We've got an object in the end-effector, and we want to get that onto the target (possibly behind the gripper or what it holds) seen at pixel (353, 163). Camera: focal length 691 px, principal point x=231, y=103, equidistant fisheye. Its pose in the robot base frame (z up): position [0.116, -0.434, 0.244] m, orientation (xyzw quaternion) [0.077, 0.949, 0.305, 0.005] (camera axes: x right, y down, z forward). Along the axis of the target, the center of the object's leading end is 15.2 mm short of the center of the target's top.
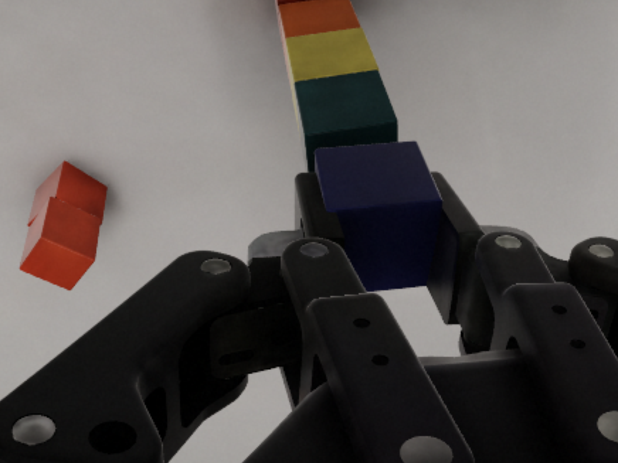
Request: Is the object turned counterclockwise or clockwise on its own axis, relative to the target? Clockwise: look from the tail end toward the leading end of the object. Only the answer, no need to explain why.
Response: Clockwise
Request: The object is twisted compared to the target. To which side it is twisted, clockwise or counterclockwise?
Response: Clockwise
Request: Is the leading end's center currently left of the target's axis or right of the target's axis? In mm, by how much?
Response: Right, 1.4 mm
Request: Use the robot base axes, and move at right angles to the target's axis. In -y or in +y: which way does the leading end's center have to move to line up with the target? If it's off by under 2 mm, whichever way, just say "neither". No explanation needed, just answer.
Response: +y
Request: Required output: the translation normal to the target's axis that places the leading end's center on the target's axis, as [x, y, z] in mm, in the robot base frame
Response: [0.5, 5.6, 0.0]
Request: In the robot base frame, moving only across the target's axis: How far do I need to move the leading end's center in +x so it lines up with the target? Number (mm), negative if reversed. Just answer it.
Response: 0.5
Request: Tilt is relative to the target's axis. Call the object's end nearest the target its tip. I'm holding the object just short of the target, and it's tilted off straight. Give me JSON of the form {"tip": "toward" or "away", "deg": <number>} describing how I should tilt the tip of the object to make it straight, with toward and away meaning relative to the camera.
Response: {"tip": "toward", "deg": 8}
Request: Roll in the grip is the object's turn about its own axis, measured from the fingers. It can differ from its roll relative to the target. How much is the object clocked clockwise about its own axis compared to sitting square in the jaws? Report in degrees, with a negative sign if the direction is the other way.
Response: -5
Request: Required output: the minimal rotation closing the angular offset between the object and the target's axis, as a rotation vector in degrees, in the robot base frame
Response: [-8, -1, 0]
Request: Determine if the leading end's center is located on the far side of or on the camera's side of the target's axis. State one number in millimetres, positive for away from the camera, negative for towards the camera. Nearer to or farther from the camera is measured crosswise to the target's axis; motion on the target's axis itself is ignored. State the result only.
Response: -5.4
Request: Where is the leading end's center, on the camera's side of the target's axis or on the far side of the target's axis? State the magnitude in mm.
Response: Camera's side, 5.4 mm
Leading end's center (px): x=365, y=186
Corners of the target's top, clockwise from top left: x=303, y=134, x=399, y=119, x=398, y=190, x=311, y=204
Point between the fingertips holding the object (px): x=365, y=207
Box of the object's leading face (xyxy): [313, 139, 417, 229]
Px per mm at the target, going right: 3.6
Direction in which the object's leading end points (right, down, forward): [0.00, -0.47, 0.88]
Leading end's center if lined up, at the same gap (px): x=363, y=202
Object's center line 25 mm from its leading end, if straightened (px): x=385, y=259
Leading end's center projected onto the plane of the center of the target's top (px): x=354, y=148
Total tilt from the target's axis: 8 degrees
